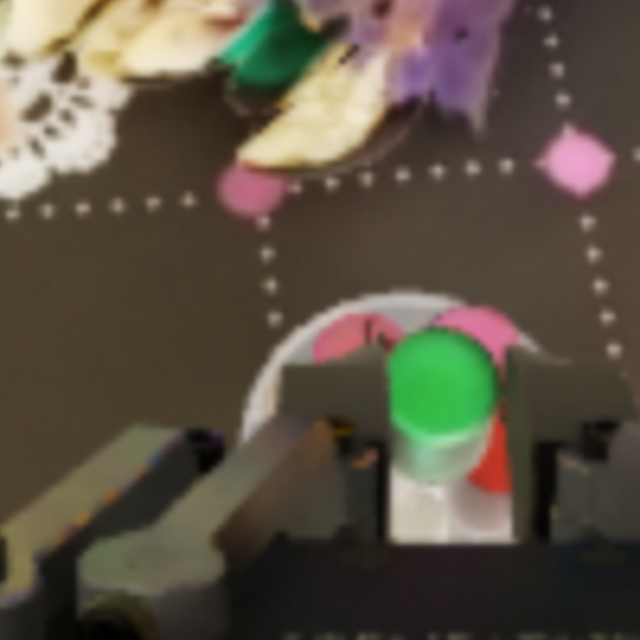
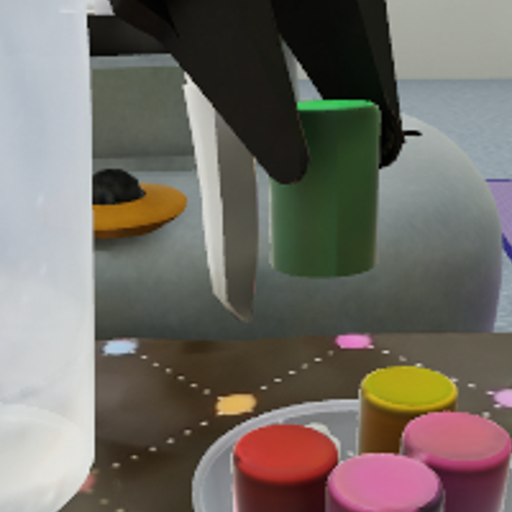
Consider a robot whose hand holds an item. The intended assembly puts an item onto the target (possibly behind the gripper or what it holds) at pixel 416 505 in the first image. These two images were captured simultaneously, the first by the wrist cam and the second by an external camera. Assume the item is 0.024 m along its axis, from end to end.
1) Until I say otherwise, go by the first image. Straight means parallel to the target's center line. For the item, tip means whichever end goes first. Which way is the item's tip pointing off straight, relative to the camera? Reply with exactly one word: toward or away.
away
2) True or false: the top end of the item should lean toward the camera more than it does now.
False
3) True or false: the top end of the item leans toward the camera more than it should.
True
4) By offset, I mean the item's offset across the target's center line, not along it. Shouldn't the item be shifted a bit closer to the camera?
Yes
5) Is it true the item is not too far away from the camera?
No
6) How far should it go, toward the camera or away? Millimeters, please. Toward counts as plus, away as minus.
+2 mm
